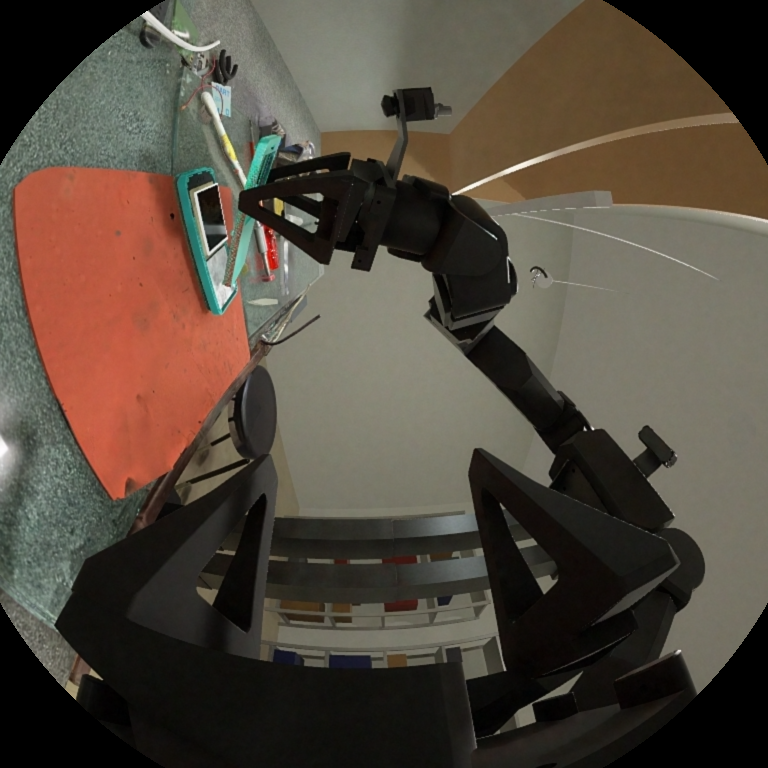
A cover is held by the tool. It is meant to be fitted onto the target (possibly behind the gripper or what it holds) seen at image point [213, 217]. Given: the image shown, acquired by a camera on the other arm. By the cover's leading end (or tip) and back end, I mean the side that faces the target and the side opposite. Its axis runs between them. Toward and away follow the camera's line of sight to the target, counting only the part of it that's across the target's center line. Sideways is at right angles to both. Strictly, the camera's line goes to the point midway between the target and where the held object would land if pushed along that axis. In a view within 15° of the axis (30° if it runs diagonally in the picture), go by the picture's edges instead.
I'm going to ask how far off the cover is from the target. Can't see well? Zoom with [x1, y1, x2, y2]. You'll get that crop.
[130, 120, 340, 330]
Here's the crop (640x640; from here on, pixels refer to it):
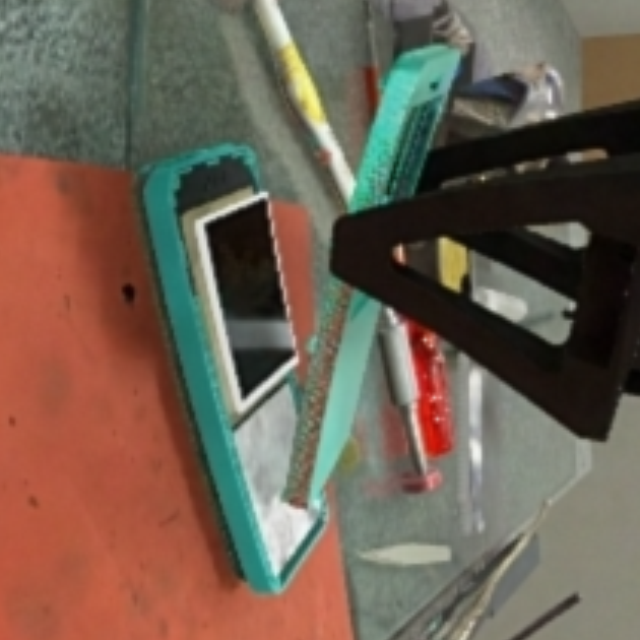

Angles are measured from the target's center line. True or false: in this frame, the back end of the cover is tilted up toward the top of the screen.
False

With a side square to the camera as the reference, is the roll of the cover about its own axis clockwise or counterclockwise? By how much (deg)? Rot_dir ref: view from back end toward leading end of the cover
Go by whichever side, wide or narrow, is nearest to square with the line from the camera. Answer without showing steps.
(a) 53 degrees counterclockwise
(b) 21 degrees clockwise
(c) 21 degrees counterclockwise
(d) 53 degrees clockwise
c

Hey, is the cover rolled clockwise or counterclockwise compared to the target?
Counterclockwise

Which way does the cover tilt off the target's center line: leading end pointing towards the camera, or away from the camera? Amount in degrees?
11 degrees towards

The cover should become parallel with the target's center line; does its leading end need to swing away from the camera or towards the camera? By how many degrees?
11 degrees away
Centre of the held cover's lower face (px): [340, 279]
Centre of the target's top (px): [253, 296]
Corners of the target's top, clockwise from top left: [199, 219], [267, 190], [300, 362], [243, 413]
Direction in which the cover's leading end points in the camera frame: [-0.89, -0.20, -0.40]
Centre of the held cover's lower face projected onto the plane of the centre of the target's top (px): [252, 297]
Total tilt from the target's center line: 25 degrees
